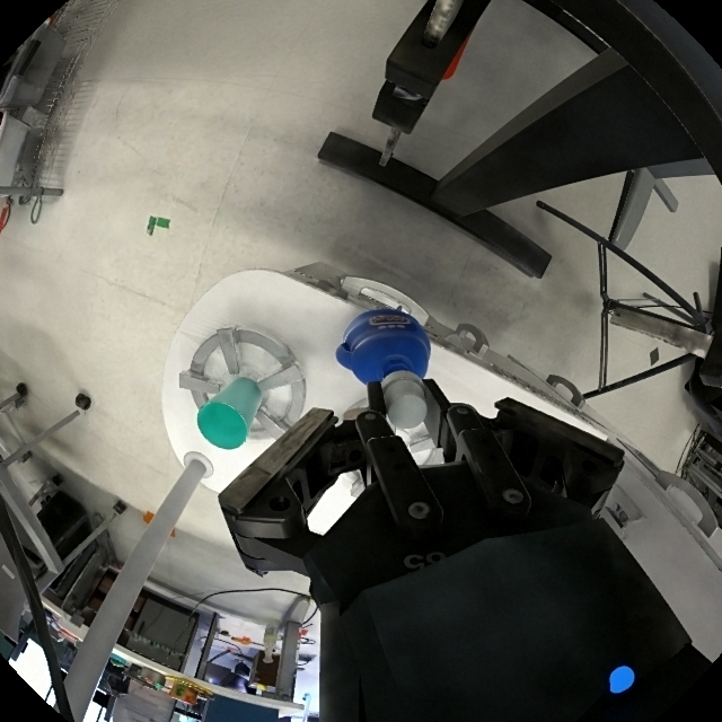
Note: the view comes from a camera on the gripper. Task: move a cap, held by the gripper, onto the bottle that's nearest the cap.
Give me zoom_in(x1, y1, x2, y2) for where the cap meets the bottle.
zoom_in(320, 320, 440, 440)
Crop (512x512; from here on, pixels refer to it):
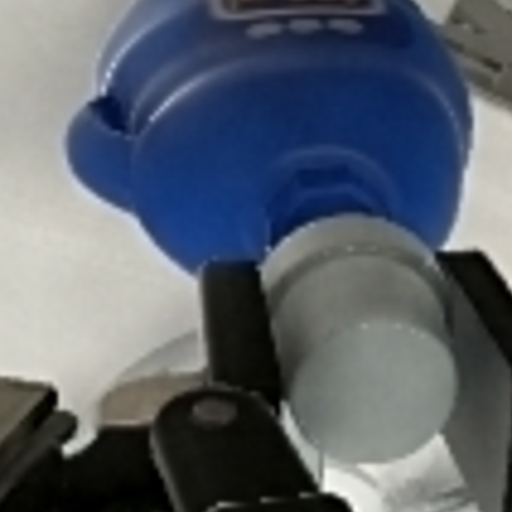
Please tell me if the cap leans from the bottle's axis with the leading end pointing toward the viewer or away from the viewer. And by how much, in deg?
0°
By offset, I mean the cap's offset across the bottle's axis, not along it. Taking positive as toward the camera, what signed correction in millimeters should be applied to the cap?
-5.9 mm
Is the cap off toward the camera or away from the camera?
toward the camera
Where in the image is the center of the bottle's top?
[331, 243]
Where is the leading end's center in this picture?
[347, 305]
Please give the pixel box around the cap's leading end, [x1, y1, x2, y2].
[249, 212, 443, 391]
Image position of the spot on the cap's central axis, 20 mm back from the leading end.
[369, 380]
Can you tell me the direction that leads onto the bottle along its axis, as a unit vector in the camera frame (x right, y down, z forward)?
[-0.01, -0.34, 0.94]
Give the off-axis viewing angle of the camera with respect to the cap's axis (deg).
26°
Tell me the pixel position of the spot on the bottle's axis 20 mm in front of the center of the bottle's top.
[348, 300]
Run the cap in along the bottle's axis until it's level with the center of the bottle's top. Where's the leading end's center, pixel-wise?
[318, 209]
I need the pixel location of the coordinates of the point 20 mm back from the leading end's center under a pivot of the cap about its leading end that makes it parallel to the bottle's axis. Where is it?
[368, 380]
